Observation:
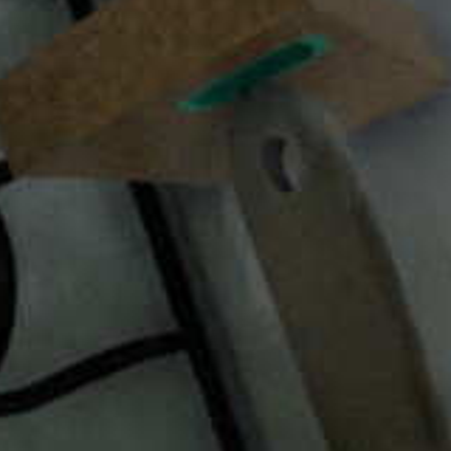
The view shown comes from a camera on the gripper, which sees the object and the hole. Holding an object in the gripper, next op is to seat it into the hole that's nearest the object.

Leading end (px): (261, 88)
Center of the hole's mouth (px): (253, 75)
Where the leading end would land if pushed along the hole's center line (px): (258, 82)
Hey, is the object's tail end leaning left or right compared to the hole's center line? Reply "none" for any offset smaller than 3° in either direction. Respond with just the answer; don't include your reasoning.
none
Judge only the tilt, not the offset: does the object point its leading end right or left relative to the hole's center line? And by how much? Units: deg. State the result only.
0°
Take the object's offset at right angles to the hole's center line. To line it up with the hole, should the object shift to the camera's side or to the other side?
the camera's side
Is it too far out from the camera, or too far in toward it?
Too far out from the camera, 5.0 mm.
